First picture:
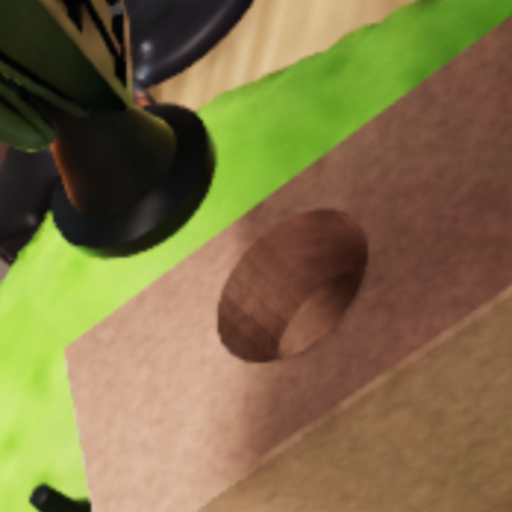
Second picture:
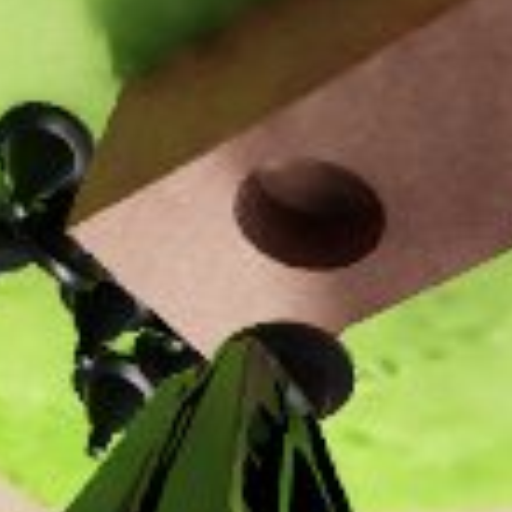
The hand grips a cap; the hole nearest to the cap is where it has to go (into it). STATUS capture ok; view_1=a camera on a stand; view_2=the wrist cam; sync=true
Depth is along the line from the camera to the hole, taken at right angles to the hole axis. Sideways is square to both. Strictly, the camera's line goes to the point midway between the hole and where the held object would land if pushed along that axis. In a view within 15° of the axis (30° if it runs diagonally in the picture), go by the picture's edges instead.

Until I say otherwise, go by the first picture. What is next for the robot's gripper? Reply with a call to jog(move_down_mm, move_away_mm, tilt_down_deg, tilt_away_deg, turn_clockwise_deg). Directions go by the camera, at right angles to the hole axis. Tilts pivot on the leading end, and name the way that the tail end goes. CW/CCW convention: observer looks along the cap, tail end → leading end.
jog(-3.0, 2.1, 6, 7, 0)
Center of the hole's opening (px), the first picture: (290, 284)
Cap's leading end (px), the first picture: (143, 192)
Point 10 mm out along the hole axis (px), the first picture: (229, 226)
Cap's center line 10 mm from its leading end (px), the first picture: (82, 120)
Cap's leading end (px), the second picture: (282, 364)
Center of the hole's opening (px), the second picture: (309, 216)
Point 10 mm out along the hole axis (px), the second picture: (296, 274)
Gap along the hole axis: 20.7 mm
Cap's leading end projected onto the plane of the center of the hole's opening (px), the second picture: (309, 238)
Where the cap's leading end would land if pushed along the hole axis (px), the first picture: (278, 315)
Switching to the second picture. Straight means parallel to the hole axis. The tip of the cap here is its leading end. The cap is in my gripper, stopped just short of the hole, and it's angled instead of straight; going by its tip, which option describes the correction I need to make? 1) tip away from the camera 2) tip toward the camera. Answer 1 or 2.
2
